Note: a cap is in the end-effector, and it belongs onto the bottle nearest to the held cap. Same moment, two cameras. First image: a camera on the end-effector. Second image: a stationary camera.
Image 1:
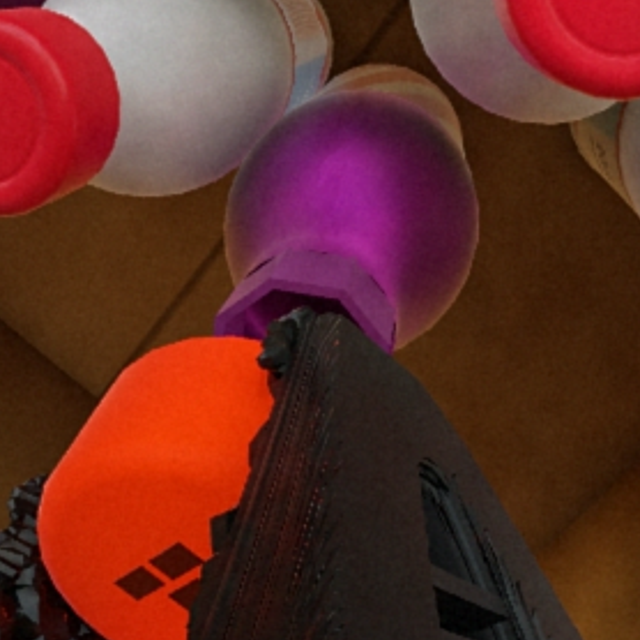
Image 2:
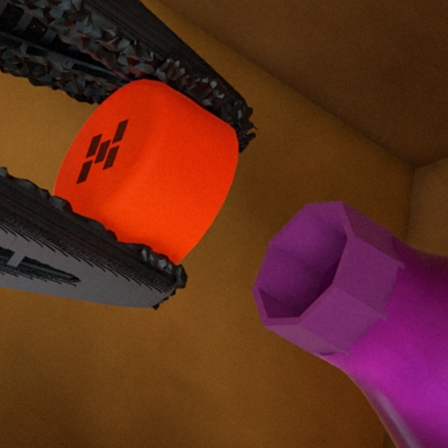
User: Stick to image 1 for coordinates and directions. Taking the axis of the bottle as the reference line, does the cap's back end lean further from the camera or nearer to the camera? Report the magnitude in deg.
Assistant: further, 5°
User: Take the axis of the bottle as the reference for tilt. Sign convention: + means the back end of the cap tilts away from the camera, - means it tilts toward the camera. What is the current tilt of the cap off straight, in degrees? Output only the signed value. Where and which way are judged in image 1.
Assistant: +5
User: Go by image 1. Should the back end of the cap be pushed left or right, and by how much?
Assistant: Left, 2°
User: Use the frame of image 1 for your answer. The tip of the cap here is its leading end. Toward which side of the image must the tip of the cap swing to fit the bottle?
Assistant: Right
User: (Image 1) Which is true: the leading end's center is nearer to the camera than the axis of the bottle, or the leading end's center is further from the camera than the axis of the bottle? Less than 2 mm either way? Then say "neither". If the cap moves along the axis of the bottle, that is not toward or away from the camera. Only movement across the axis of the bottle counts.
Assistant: nearer
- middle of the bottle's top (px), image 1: (297, 364)
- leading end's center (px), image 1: (244, 472)
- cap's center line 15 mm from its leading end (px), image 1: (198, 586)
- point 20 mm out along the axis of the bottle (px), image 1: (262, 447)
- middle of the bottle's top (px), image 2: (302, 263)
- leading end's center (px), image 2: (177, 199)
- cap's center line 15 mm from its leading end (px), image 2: (107, 154)
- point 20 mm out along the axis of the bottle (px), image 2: (216, 212)
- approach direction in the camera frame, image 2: [0.72, 0.43, 0.55]
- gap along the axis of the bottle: 29 mm
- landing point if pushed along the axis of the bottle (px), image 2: (306, 275)
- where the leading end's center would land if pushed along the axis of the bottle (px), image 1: (300, 342)
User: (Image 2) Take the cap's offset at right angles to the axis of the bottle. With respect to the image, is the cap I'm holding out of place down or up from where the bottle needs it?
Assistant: down
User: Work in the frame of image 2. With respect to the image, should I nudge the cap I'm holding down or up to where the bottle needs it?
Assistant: up
